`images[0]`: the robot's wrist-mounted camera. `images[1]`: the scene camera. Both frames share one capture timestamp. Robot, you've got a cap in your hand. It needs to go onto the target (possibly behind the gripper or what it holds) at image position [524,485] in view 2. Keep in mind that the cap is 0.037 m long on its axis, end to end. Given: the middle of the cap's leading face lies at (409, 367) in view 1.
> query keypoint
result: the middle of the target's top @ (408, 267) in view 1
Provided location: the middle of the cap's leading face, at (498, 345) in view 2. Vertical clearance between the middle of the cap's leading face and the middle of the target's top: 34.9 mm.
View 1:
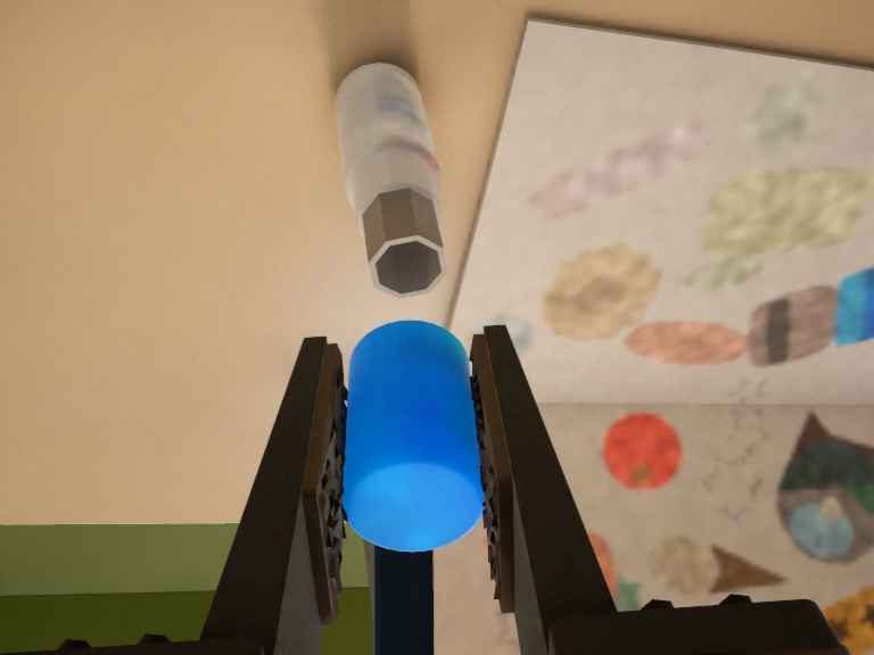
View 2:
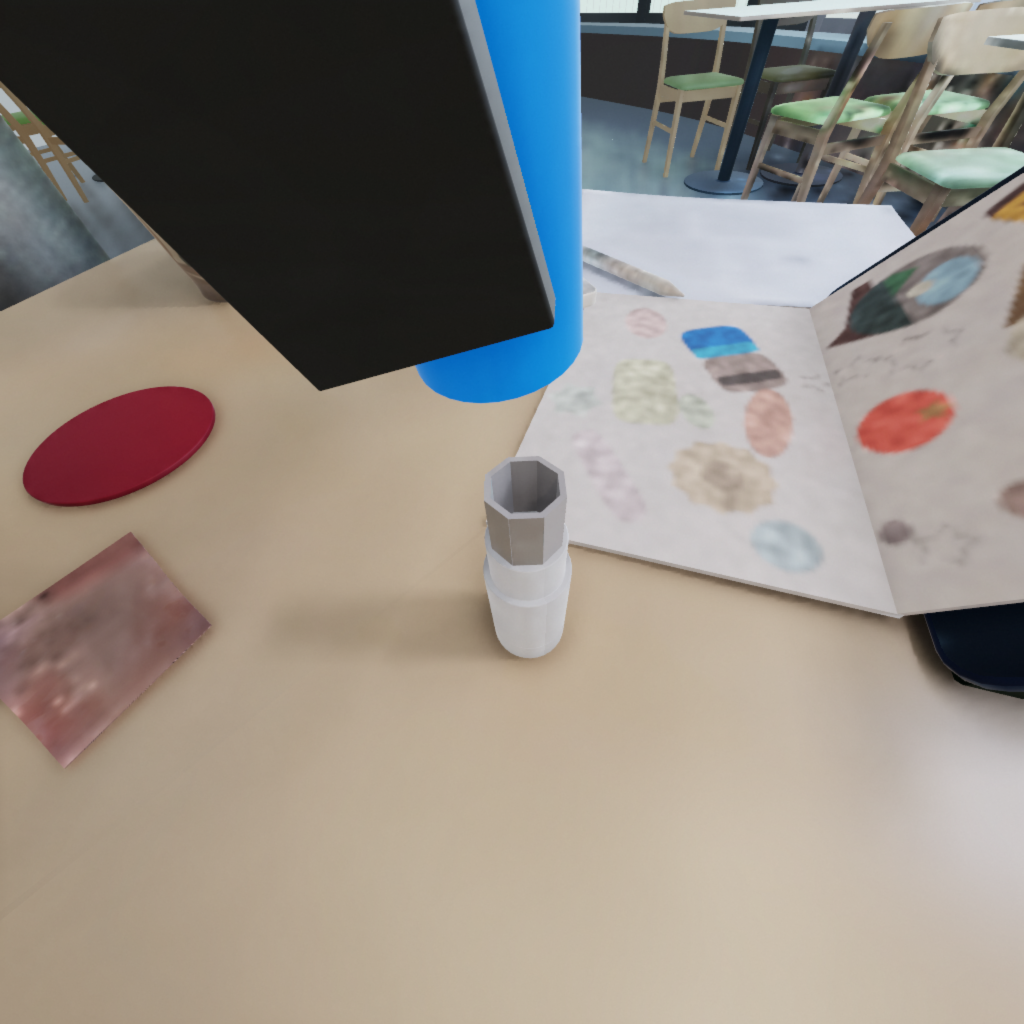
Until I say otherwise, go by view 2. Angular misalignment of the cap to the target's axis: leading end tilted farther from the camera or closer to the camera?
Farther

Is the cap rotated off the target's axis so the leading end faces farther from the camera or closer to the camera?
Farther

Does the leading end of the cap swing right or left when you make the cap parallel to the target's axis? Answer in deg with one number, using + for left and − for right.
7

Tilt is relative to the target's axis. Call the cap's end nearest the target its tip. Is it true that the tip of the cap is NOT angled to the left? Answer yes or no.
yes

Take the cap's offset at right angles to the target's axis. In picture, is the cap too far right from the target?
No

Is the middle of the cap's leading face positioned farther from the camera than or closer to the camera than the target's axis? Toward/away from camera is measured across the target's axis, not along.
Closer

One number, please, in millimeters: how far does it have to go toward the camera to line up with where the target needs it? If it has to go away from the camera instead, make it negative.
-3 mm
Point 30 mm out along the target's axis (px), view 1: (425, 358)
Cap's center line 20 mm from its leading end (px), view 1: (411, 436)
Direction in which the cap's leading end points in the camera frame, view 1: [-0.05, -0.60, 0.80]
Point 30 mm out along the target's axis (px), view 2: (520, 361)
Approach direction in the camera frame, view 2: [0.05, 0.60, 0.80]
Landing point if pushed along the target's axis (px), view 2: (510, 498)
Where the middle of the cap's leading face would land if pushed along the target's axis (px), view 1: (391, 260)

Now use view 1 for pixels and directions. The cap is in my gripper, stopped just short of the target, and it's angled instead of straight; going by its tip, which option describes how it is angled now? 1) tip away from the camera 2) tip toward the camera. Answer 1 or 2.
1

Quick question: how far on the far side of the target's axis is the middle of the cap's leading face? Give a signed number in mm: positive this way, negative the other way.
-3

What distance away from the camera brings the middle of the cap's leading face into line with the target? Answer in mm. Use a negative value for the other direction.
3
